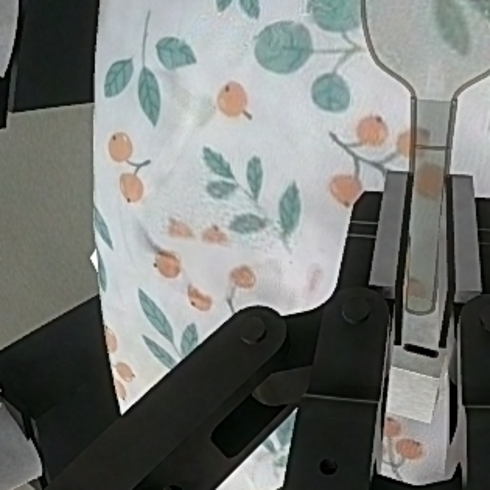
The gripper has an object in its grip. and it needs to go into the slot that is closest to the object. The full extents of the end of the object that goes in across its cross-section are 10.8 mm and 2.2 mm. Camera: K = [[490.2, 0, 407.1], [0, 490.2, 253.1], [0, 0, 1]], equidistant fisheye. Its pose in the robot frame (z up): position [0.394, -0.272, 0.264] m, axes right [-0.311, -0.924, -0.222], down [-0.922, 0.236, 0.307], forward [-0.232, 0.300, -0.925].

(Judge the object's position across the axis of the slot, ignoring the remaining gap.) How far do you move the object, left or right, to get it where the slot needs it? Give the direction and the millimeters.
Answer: 2 mm right

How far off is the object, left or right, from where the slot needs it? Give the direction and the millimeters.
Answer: 2 mm left

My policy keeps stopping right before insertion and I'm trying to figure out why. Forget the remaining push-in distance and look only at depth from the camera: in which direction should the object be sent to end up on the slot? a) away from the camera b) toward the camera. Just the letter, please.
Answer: a

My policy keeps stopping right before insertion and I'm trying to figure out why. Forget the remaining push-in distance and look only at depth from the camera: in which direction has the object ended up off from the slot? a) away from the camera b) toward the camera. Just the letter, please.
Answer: b

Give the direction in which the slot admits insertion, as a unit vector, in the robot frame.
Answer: [-0.76, 0.41, -0.51]

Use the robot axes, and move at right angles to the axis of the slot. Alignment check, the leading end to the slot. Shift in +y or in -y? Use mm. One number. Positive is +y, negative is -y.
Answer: -2

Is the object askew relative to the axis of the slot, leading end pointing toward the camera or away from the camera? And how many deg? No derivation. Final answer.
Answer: away, 1°

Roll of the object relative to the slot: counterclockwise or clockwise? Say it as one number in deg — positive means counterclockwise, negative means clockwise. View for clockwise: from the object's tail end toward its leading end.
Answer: +13

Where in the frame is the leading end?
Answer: (418, 314)

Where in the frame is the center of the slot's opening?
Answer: (421, 350)

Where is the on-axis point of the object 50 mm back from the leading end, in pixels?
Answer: (426, 214)

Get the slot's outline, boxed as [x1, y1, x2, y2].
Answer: [406, 344, 435, 356]

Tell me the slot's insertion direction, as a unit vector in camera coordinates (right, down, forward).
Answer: [-0.03, 0.64, 0.77]

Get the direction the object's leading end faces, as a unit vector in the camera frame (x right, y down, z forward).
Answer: [-0.02, 0.62, 0.79]

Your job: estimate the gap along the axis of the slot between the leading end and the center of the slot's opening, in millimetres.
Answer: 29 mm

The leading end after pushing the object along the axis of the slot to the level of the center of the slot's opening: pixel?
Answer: (415, 354)
